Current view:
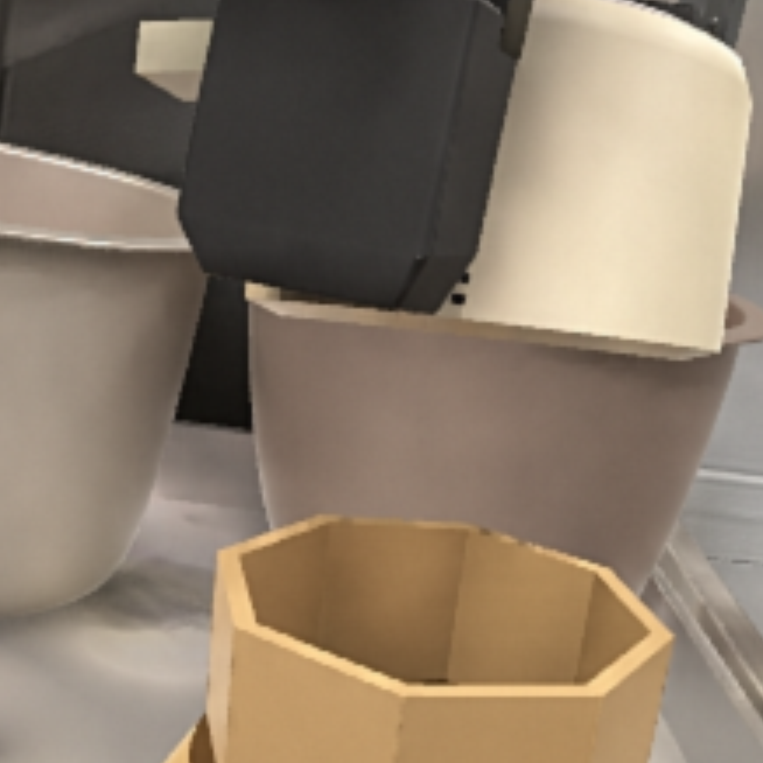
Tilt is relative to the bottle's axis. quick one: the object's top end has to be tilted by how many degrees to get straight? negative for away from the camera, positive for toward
+10°
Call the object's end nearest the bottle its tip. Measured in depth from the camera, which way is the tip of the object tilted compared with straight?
Toward the camera
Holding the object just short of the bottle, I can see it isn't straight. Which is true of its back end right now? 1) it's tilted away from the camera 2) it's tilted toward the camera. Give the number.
1
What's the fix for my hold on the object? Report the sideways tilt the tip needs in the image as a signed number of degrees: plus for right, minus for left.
-2°
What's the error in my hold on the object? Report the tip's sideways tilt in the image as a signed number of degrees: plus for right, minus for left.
2°
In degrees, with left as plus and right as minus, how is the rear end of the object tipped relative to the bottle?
+2°
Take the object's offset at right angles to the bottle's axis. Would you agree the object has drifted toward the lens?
No
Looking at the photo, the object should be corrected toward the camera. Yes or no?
Yes
